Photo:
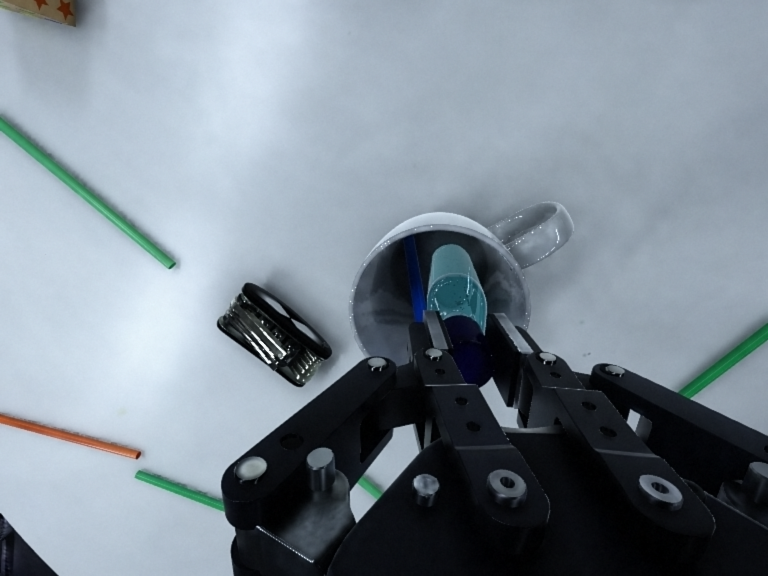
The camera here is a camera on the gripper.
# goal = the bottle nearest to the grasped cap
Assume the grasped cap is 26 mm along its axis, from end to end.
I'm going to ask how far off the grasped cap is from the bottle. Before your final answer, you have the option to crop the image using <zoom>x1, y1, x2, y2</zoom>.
<zoom>430, 270, 550, 390</zoom>
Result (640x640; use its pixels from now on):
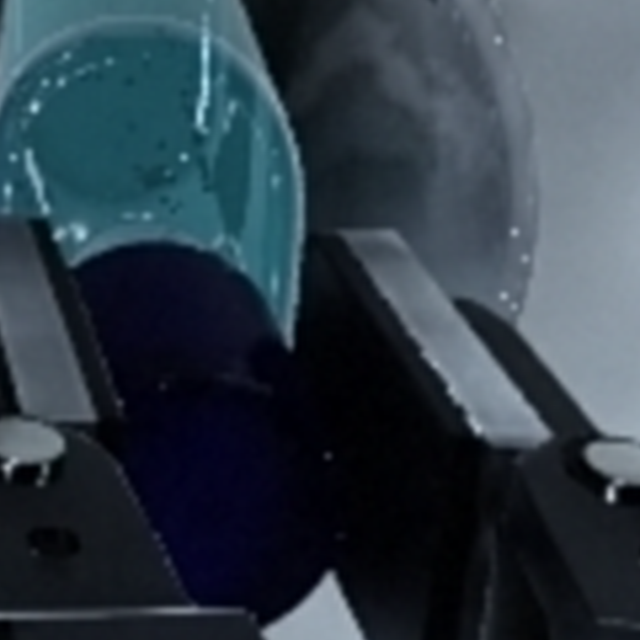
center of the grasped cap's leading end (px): (149, 357)
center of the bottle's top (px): (144, 297)
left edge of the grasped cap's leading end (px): (19, 371)
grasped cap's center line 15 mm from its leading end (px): (172, 443)
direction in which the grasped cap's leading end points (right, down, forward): [0.06, -0.34, 0.94]
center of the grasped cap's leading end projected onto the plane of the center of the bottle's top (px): (140, 269)
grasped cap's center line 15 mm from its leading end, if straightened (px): (157, 439)

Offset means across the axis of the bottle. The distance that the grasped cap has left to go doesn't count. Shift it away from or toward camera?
Away

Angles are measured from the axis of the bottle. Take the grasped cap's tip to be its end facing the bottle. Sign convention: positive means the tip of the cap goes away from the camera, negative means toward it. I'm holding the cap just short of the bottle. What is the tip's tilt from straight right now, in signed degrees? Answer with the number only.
-1.9

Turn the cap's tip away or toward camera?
away

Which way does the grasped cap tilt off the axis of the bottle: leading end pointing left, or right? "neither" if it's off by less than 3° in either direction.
left

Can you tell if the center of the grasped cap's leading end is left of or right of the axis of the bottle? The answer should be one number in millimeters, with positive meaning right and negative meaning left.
-0.1
